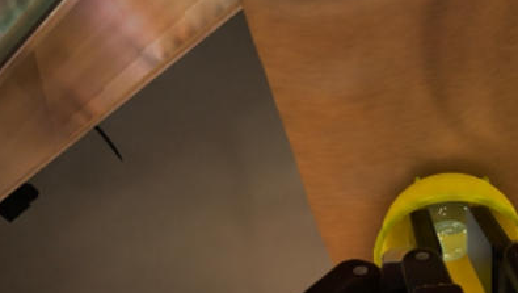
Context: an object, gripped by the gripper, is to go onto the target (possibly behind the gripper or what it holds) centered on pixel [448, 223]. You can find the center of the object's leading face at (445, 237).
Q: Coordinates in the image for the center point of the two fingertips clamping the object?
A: (447, 230)

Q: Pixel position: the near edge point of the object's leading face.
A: (444, 218)

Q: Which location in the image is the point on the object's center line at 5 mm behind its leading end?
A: (448, 245)

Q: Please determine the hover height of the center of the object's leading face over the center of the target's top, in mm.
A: 5.6 mm

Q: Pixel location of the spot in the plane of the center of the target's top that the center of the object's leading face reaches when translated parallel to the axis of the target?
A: (445, 228)

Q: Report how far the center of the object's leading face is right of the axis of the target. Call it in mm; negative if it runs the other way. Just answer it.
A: -1.5

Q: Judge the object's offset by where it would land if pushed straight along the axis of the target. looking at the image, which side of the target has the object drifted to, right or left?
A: left

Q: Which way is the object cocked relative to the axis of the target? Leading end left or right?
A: left

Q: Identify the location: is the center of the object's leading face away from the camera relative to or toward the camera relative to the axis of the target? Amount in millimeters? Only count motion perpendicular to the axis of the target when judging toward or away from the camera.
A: away, 2.7 mm

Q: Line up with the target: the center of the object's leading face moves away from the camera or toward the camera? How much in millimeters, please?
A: toward, 2.7 mm
